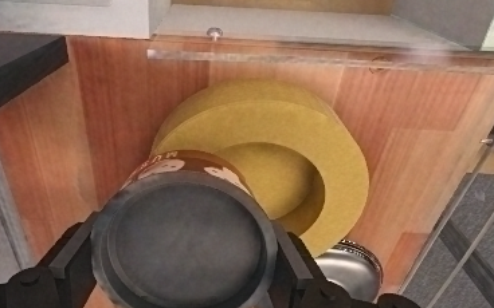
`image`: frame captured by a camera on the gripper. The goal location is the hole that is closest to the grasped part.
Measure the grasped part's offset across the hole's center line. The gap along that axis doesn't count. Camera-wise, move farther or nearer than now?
Farther

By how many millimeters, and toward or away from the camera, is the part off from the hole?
1.5 mm toward the camera.

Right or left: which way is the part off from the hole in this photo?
It's off to the left.

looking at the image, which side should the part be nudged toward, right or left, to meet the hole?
right

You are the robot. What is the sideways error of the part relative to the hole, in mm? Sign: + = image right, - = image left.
-29.7 mm

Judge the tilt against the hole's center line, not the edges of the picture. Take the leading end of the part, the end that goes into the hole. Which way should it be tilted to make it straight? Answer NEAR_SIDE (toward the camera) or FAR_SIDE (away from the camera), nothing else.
NEAR_SIDE

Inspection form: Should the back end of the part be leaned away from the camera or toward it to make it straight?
The back end should be leaned 14° away from the camera.

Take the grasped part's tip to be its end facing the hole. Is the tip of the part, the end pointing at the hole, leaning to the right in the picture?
No

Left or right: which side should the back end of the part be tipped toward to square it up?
Left

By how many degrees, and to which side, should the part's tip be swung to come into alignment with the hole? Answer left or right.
2 degrees, right
